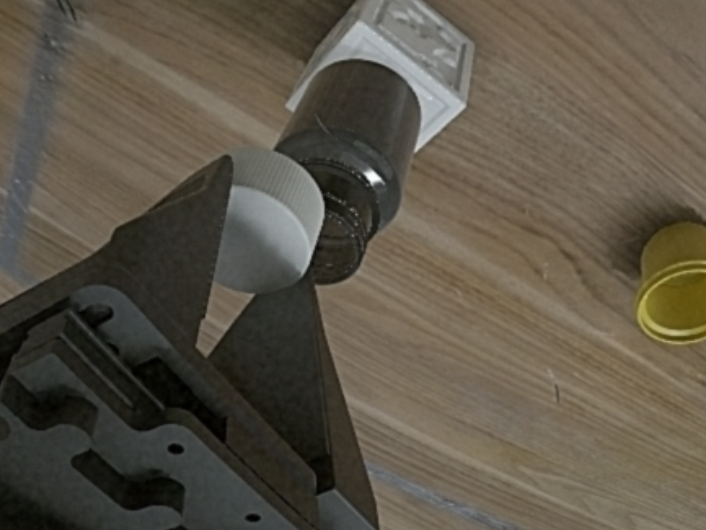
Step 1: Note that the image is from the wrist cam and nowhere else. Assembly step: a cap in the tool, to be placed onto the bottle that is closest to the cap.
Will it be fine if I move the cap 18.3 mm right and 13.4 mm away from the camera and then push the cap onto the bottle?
Not yet. Tilt the cap's rear end 3 deg left and 5 deg away from the camera, pivoting on its leading end. Then make that move, and push it straight on.
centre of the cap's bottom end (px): [259, 202]
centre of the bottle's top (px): [307, 248]
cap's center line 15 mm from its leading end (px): [244, 235]
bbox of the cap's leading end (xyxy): [197, 146, 324, 252]
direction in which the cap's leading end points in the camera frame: [0.30, -0.53, 0.79]
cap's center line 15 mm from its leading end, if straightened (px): [240, 237]
